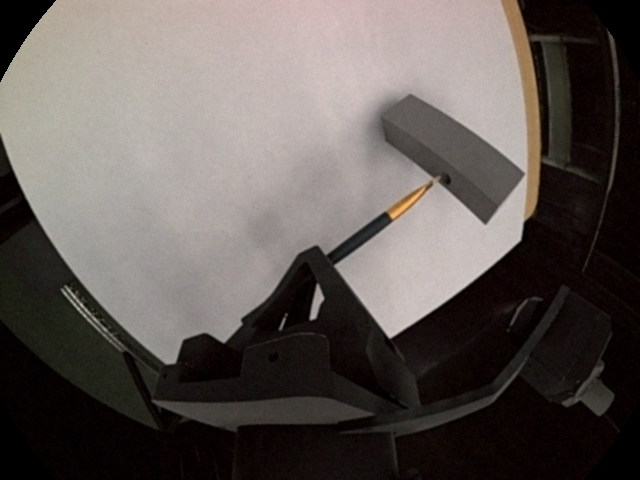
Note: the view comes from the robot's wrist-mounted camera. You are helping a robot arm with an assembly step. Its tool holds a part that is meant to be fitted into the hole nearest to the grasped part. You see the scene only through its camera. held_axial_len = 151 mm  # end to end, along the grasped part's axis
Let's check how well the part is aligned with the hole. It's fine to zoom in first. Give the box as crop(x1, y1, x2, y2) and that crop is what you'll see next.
crop(380, 120, 480, 220)
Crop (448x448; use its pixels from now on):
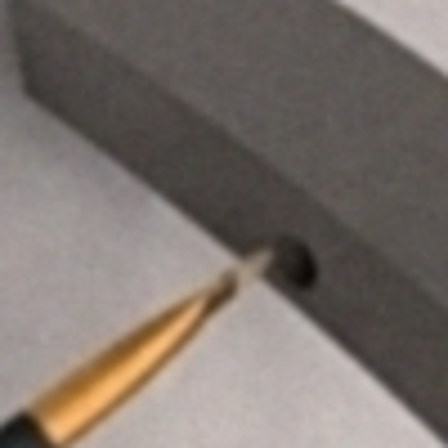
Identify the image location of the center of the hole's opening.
(294, 262)
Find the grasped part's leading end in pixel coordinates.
(272, 252)
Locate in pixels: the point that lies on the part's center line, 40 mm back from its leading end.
(53, 421)
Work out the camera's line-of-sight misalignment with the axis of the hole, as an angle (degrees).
61°
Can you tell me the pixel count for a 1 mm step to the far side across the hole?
3.4
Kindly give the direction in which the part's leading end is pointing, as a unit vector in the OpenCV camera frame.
[0.80, -0.59, -0.06]
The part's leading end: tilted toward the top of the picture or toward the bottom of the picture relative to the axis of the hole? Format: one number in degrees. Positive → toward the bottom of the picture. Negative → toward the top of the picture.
+4
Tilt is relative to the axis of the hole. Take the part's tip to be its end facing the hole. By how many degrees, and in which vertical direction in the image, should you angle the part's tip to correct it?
4° up
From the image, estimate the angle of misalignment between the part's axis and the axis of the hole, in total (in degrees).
4°
